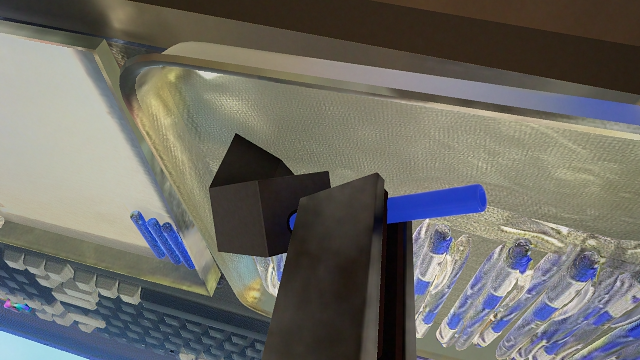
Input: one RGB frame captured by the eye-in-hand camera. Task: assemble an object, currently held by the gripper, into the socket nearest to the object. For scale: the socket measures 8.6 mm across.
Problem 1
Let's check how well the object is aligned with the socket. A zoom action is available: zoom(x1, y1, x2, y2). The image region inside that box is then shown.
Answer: zoom(240, 180, 340, 280)
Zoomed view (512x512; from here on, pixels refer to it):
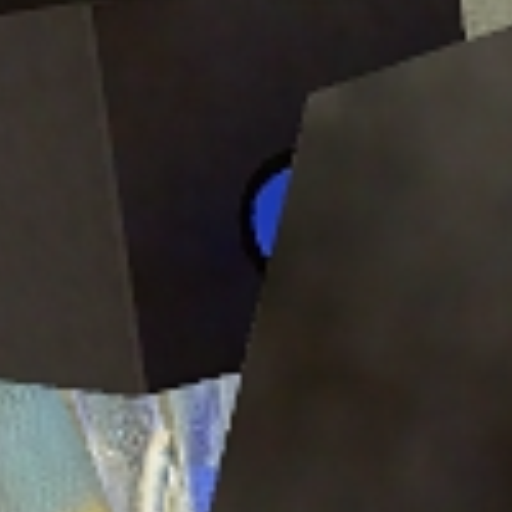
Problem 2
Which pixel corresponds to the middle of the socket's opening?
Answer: [299, 219]
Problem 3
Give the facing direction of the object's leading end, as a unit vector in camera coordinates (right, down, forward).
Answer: [-0.77, 0.16, 0.61]
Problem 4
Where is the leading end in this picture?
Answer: [275, 223]
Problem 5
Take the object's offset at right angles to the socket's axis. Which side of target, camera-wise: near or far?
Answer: Near.
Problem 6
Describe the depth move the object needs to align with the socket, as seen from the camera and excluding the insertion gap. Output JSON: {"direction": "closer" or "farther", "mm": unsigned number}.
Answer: {"direction": "farther", "mm": 4}
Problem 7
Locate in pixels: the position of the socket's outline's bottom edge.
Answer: [299, 291]
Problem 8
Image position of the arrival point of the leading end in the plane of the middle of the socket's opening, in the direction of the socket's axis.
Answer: [243, 223]
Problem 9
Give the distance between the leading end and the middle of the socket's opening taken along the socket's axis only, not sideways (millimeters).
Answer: 4
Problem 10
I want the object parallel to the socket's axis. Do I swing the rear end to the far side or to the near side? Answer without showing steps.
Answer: Near side
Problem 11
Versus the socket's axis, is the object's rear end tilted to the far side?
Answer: Yes
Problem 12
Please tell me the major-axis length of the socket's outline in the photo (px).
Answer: 144
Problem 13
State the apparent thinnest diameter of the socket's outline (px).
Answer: 119
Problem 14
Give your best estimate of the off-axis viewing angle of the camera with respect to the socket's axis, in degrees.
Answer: 33
